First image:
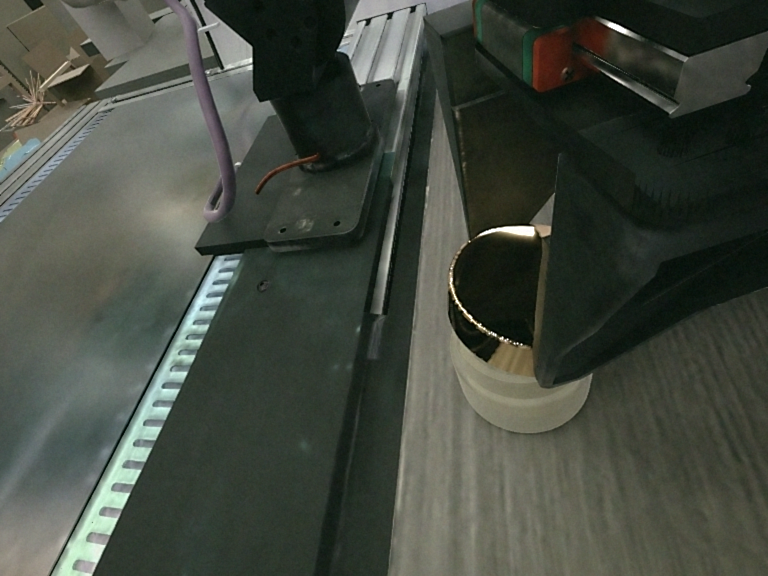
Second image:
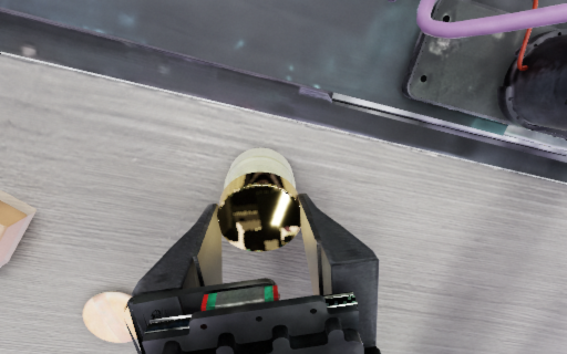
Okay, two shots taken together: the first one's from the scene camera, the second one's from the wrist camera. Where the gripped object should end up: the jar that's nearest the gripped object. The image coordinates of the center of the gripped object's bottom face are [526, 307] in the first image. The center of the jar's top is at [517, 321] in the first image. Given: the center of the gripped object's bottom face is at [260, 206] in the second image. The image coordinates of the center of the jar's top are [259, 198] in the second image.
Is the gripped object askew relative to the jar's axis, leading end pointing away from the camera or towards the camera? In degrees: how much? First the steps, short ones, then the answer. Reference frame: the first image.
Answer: Leading end at [526, 307]
10 mm back along its center line: [531, 288]
If it were straight, that would be at [526, 290]
The difference has a component of 2.0 px away from the camera
At about 2.41 px/mm, that's 2.0 / 2.41 = 0.8 mm
Its rear end leans asin(0.8 / 10) = 5° that way, so its leading end points towards the camera
Answer: towards, 5°
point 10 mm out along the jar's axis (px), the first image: [516, 305]
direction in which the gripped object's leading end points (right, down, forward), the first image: [0.10, 0.67, 0.74]
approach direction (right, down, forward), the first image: [0.29, 0.60, 0.75]
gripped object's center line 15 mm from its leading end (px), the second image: [260, 220]
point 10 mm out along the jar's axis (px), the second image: [259, 203]
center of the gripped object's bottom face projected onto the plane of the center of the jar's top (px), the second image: [260, 202]
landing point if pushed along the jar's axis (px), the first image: [527, 317]
